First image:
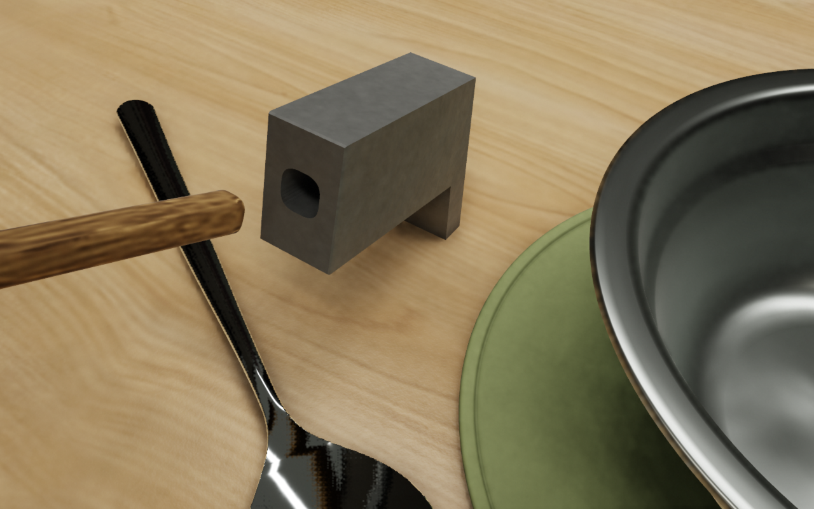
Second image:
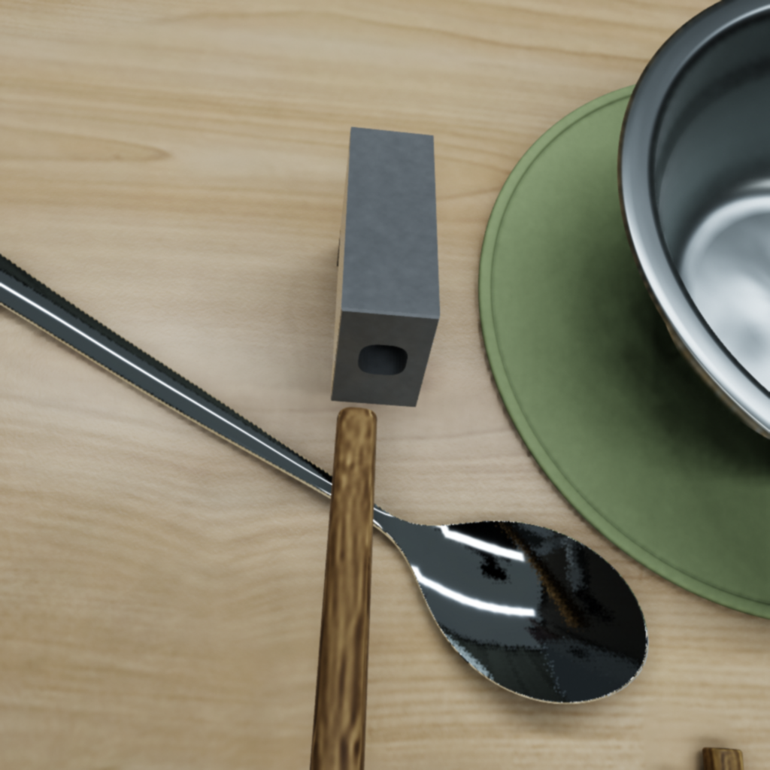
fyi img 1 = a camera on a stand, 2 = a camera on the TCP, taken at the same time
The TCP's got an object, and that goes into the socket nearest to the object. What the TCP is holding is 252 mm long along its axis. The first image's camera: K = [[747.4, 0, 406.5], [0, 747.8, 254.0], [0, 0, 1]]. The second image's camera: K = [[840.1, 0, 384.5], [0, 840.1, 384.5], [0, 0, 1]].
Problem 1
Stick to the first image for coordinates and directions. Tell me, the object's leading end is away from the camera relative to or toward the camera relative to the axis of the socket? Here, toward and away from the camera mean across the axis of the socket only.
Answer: away
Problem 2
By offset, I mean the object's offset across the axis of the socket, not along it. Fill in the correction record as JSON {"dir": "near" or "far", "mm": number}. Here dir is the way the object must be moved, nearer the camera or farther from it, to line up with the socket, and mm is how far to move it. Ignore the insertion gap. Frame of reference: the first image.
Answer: {"dir": "near", "mm": 3}
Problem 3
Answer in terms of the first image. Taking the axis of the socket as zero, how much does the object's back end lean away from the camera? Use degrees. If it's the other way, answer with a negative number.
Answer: -9
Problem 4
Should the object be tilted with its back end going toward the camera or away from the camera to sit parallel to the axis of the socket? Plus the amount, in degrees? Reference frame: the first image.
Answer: away, 9°
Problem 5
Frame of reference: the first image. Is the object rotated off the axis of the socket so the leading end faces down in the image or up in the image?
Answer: down
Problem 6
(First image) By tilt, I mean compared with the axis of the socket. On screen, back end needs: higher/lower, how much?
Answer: Lower, 11°
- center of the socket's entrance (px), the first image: [299, 193]
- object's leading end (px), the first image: [230, 211]
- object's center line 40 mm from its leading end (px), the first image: [28, 255]
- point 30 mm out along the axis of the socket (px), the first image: [185, 258]
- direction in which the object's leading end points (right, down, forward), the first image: [0.49, -0.20, 0.85]
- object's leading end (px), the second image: [356, 420]
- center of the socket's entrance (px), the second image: [382, 360]
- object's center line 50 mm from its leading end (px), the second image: [342, 666]
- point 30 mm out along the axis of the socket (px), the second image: [380, 497]
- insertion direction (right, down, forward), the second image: [0.01, -0.81, 0.58]
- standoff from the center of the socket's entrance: 14 mm
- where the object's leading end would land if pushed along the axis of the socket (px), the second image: [359, 357]
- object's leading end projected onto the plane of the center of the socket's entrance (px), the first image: [281, 183]
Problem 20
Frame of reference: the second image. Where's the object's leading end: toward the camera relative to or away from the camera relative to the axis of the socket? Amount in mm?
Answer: toward, 1 mm
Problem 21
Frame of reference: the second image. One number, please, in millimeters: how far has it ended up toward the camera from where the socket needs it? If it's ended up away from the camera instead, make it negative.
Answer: +1 mm
